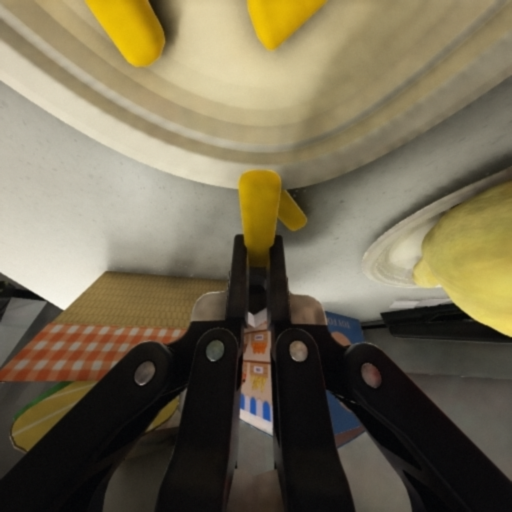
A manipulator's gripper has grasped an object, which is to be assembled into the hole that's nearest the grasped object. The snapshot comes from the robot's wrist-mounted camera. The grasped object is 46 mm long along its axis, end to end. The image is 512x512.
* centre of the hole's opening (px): (253, 284)
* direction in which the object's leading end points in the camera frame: [0.01, 0.55, 0.83]
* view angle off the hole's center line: 22°
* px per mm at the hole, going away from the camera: 1.7
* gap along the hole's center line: 10.7 mm
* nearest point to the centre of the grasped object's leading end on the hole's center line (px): (253, 275)
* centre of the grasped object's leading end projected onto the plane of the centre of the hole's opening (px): (258, 270)
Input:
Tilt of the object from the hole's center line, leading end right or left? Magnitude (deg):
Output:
0°
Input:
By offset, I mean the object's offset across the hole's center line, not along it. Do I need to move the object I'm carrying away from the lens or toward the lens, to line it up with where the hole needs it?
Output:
I need to move it toward the lens.
